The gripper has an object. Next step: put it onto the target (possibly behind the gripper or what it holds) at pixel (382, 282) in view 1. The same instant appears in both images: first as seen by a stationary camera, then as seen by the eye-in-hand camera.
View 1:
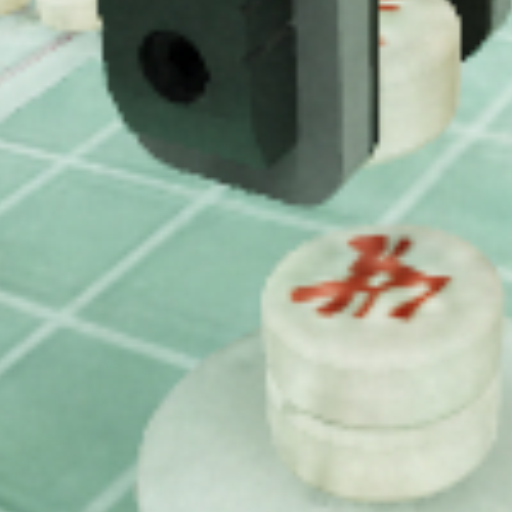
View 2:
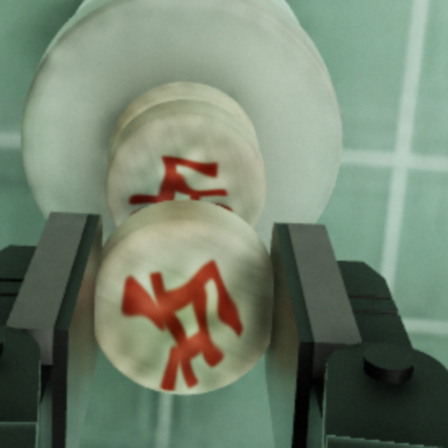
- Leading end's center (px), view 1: (330, 109)
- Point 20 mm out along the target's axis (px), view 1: (372, 106)
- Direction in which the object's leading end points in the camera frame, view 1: [0.16, 0.86, 0.48]
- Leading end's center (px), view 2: (184, 280)
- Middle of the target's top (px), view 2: (185, 194)
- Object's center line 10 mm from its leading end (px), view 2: (183, 313)
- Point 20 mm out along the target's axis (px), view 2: (182, 254)
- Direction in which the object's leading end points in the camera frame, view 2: [0.01, -0.24, 0.97]
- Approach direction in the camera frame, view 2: [0.01, -0.29, 0.96]
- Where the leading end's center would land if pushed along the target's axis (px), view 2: (186, 221)
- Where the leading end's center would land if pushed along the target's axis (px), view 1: (342, 275)
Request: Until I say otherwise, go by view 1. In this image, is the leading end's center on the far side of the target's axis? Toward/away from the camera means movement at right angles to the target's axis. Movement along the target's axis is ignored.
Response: Yes
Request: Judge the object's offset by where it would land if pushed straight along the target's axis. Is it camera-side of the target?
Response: No.
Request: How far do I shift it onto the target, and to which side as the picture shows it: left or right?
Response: 4.1 mm to the right
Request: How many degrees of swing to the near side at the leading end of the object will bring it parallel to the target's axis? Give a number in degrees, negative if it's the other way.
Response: 1.5
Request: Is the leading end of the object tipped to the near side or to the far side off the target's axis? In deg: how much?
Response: 1.5° to the far side
